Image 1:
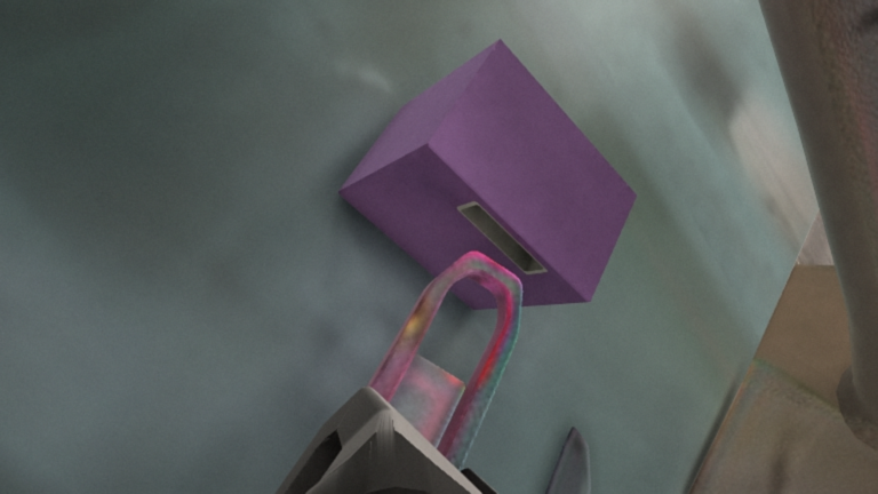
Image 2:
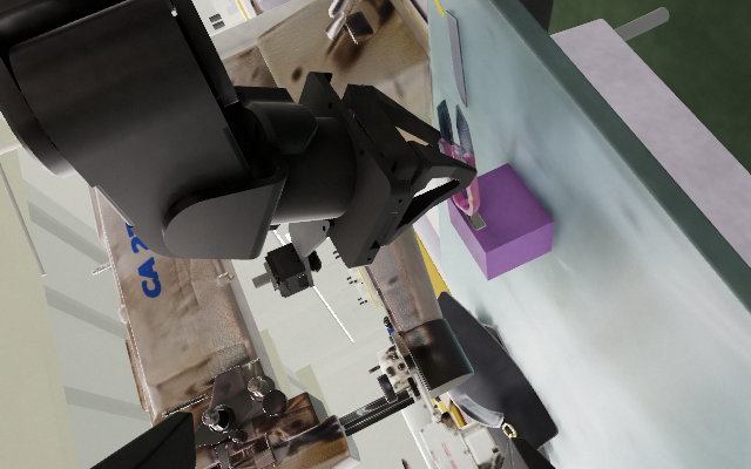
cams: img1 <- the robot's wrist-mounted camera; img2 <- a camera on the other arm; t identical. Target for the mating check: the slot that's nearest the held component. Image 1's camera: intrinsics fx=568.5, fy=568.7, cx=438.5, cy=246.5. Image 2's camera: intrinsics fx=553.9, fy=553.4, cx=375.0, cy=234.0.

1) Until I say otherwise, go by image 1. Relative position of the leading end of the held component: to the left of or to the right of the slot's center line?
Right

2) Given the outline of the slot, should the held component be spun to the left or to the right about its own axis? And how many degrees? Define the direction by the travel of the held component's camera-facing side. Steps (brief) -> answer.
Across its leading end, its midline runs from (468, 250) to (519, 284)
Matched to the slot, that would run from (472, 248) to (514, 285)
So it's rolled about 16° to the left
Answer: 16° right

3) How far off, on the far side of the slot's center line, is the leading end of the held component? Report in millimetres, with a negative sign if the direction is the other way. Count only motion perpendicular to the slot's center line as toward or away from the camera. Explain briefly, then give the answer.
Image 1: leading end at (493, 267), slot at (502, 239)
Image 2: leading end at (466, 208), slot at (471, 214)
Let g be the gap along the axis, d the offset away from image 1's camera, and s the offset to the right in image 1
s ≈ 1.5 mm
In image 1 it looks 7.4 mm out along the axis: 0.87 g + 0.49 d = 7.4
In image 2 it looks -3.3 mm across the axis (right is positive): 0.62 d - 0.78 s = -3.3
Solving: g = 10.4 mm, d = -3.4 mm
Answer: -3.4

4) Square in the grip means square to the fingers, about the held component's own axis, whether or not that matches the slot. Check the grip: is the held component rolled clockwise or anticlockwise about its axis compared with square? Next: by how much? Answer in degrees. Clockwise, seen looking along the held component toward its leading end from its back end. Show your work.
Across its leading end, its midline runs from (468, 250) to (519, 284)
Square in the fingers, that would run from (471, 248) to (516, 285)
So it's rolled about 12° anticlockwise
Answer: 12° anticlockwise

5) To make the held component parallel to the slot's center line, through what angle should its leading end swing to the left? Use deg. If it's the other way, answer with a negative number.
-2
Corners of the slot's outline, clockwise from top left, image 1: (459, 210), (477, 204), (544, 269), (524, 271)
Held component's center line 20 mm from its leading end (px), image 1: (461, 331)
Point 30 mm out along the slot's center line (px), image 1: (452, 330)
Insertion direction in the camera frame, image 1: [0.47, -0.77, 0.43]
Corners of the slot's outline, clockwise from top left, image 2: (458, 204), (468, 199), (485, 225), (475, 229)
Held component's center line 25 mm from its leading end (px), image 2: (462, 187)
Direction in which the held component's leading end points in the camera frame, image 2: [0.23, 0.56, 0.80]
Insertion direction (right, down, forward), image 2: [0.21, 0.55, 0.81]
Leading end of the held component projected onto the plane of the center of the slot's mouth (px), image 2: (467, 216)
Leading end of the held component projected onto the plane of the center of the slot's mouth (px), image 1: (510, 237)

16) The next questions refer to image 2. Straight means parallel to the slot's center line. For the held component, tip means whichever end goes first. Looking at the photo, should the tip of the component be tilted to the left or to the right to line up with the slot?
To the left.

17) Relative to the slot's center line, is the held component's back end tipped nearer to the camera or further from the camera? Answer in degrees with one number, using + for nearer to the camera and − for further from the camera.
-1

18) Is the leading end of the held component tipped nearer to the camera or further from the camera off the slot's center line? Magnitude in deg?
1° nearer
